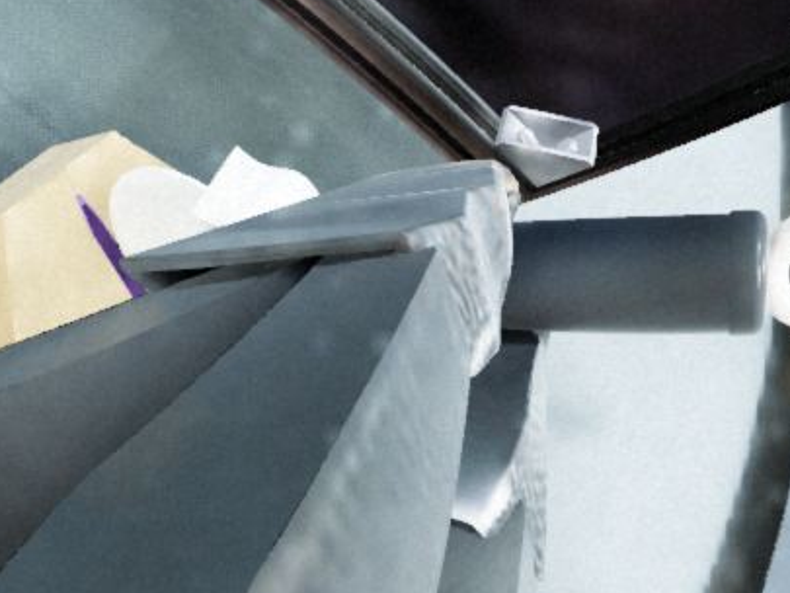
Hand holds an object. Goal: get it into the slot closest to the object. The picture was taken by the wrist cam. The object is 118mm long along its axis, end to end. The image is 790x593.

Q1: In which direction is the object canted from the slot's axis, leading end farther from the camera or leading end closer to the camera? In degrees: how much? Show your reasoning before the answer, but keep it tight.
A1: If it were straight, the object would be seen about 35° from end-on
It's seen about 34° from end-on
Its tail end leans 35 - 34 = 1° closer to the camera, so its leading end points farther from the camera
So: farther, 1°
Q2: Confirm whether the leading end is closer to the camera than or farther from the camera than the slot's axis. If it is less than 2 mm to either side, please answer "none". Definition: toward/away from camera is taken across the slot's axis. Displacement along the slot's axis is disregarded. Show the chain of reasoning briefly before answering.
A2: Leading end at [131, 265], slot at [128, 277]
Gap along the axis ≈ 6.1 mm
Pushed straight in, it lands at [114, 264]
Its miss has a component of 15.2 px closer to the camera
Scale that way ≈ 4.03 px/mm
Offset = 15.2 / 4.03 = 3.8 mm
So: closer
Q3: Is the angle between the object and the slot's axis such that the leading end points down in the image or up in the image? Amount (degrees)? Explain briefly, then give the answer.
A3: Leading end at [131, 265]
50 mm back along its center line: [333, 280]
If it were straight, that would be at [336, 271]
The difference has a component of 9.1 px down in the image
At about 7.16 px/mm, that's 9.1 / 7.16 = 1.3 mm
Its tail end leans asin(1.3 / 50) = 1° that way, so its leading end points up in the image
So: up, 1°
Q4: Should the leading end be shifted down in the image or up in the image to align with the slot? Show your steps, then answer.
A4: Leading end at [131, 265], slot at [128, 277]
Gap along the axis ≈ 6.1 mm
Pushed straight in, it lands at [114, 264]
Its miss has a component of 12.4 px up in the image
Scale that way ≈ 4.82 px/mm
Offset = 12.4 / 4.82 = 2.6 mm
So: down
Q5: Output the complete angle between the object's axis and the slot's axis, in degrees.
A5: 2°
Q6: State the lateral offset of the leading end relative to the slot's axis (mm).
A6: 4.6 mm
